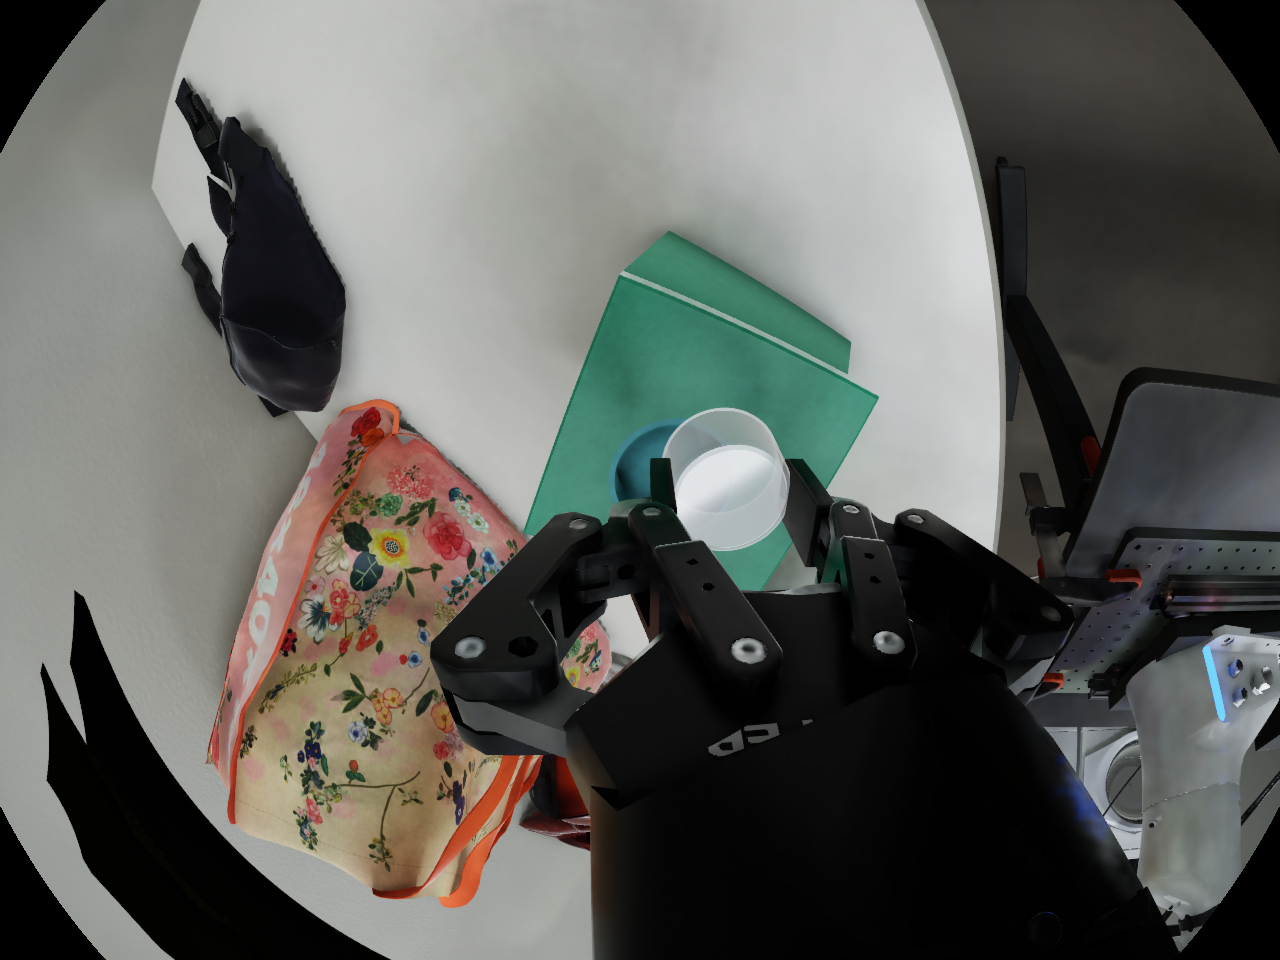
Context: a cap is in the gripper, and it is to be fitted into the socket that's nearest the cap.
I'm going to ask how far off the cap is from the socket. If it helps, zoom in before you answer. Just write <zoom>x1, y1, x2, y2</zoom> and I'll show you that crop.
<zoom>520, 300, 880, 660</zoom>
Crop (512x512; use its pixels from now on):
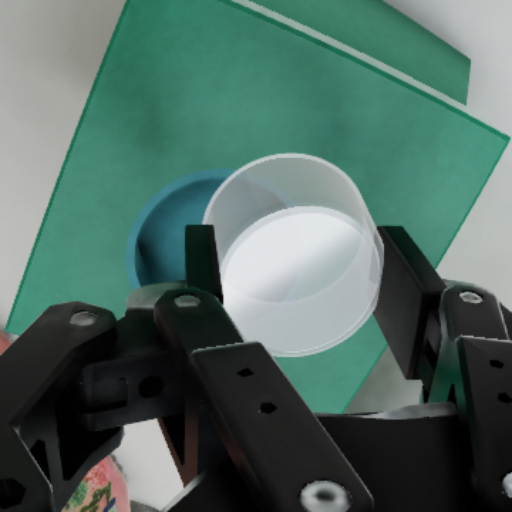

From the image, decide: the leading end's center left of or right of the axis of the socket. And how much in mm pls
Right, 19.1 mm

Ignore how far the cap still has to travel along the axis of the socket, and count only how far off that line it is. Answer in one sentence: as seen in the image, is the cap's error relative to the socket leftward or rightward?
Its error is rightward.

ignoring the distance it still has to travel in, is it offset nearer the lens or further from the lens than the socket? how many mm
nearer the lens, 4.9 mm

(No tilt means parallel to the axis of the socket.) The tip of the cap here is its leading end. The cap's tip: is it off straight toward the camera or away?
Toward, by 2.9°.

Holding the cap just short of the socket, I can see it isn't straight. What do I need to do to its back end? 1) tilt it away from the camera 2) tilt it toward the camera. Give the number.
2
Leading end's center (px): [284, 232]
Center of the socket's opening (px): [218, 258]
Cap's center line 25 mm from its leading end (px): [299, 281]
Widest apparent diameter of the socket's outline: 169 px
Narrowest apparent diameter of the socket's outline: 151 px
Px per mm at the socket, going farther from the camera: 3.2
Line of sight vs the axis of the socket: 26.8°
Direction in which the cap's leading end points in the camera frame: [0.00, -0.49, 0.87]
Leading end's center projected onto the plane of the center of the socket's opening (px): [283, 227]
